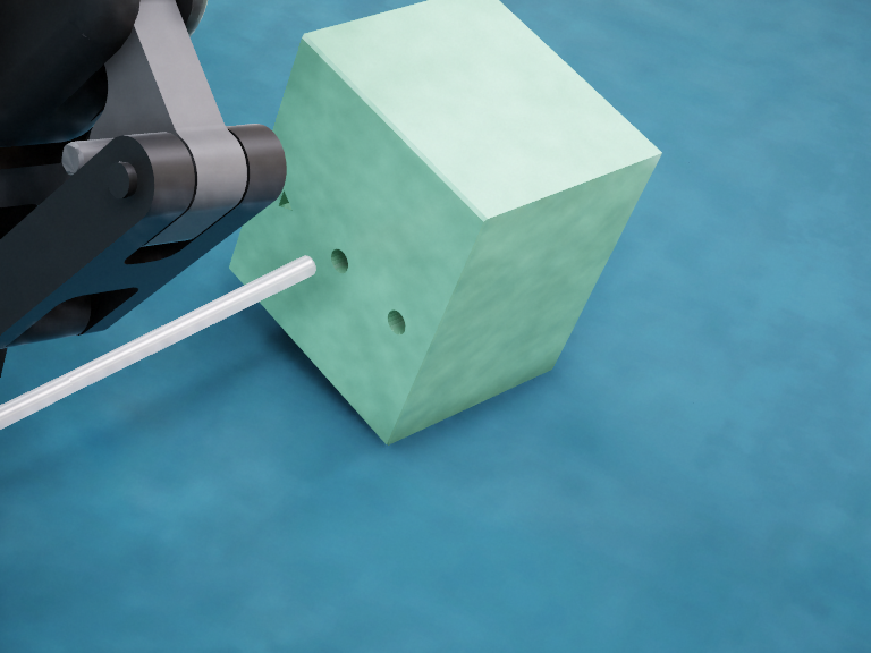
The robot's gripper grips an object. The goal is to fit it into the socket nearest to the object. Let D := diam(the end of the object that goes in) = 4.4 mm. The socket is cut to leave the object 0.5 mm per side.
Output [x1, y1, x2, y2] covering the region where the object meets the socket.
[180, 180, 400, 400]
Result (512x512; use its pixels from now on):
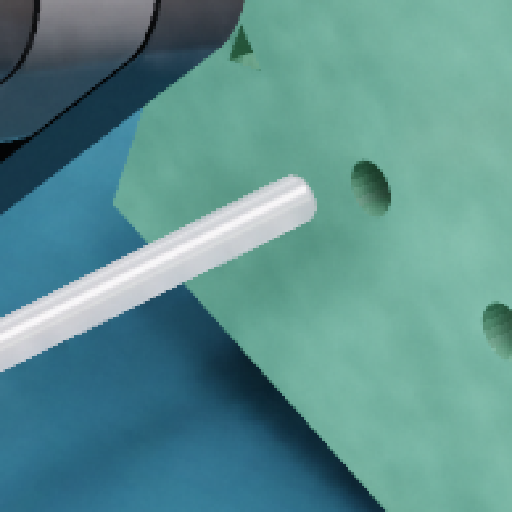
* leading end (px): (303, 195)
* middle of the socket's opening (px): (370, 188)
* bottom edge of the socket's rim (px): (381, 216)
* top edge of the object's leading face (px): (293, 172)
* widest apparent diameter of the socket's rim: 60 px
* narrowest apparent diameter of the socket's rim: 35 px
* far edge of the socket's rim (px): (353, 194)
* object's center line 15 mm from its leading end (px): (169, 262)
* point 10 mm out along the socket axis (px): (285, 220)
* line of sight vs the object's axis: 60°
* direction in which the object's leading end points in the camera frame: [0.74, -0.40, 0.54]
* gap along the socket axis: 6.8 mm
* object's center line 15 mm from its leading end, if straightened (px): (171, 244)
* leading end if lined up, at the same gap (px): (312, 210)
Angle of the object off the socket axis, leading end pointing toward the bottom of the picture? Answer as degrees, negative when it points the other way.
-5
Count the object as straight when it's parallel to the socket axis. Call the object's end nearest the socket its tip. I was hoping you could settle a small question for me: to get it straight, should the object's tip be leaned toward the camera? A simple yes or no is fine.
No
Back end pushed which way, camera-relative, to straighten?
Toward the camera.
